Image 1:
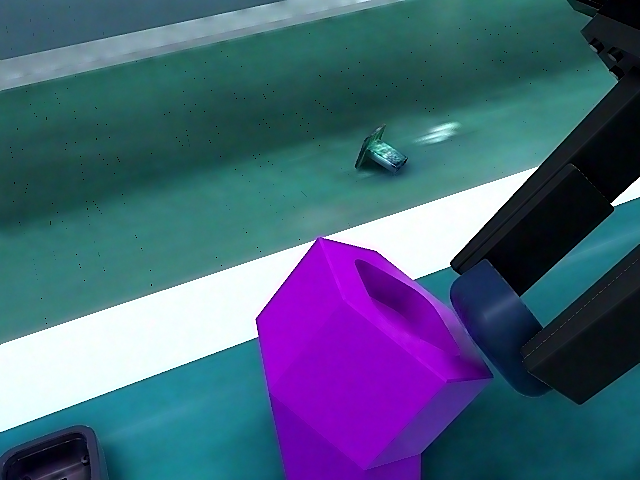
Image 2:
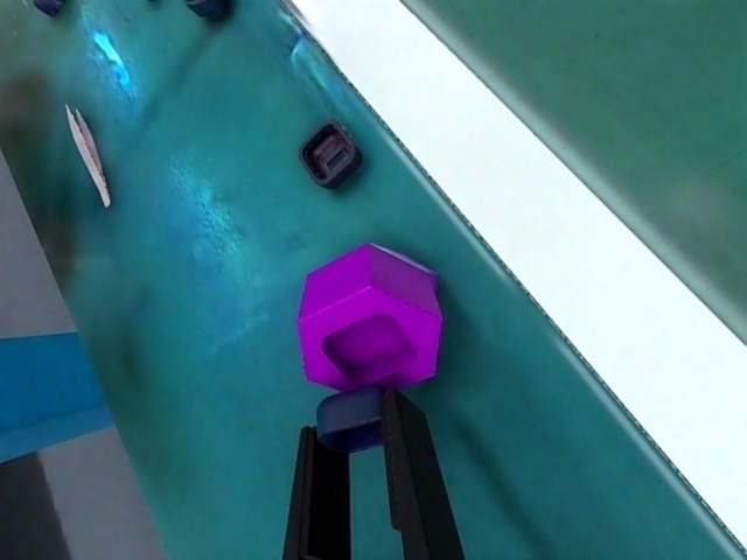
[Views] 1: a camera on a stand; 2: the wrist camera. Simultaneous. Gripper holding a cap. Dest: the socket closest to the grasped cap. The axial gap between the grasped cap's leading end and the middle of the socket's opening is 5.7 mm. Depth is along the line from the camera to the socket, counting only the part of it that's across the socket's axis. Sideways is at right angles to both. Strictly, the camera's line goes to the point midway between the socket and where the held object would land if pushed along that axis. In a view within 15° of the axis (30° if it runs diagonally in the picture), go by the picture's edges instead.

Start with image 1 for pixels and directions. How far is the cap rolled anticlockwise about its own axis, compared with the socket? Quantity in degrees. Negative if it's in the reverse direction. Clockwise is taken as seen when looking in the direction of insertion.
-14.2
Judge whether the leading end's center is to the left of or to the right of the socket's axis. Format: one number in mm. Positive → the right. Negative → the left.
22.0
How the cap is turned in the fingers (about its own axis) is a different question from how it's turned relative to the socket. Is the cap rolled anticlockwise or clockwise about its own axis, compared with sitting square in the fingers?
Clockwise
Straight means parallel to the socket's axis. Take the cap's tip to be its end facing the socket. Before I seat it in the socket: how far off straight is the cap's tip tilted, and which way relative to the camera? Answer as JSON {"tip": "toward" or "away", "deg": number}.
{"tip": "toward", "deg": 10.7}
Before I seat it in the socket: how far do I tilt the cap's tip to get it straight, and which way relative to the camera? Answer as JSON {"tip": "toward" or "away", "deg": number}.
{"tip": "away", "deg": 10.7}
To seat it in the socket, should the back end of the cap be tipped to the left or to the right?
left
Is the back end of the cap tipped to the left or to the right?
right
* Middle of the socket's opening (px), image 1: (406, 305)
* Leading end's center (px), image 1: (481, 346)
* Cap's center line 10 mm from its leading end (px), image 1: (512, 324)
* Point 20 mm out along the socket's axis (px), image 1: (452, 251)
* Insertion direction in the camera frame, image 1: [-0.58, 0.76, 0.30]
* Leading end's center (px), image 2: (358, 399)
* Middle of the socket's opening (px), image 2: (370, 351)
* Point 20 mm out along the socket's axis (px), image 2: (372, 393)
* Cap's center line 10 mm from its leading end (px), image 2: (362, 423)
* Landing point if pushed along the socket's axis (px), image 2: (358, 387)
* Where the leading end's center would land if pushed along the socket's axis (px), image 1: (467, 361)
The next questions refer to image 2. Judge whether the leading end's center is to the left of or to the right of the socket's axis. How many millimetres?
Left, 5.3 mm
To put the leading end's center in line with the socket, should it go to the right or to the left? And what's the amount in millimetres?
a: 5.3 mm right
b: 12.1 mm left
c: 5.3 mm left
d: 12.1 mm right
a
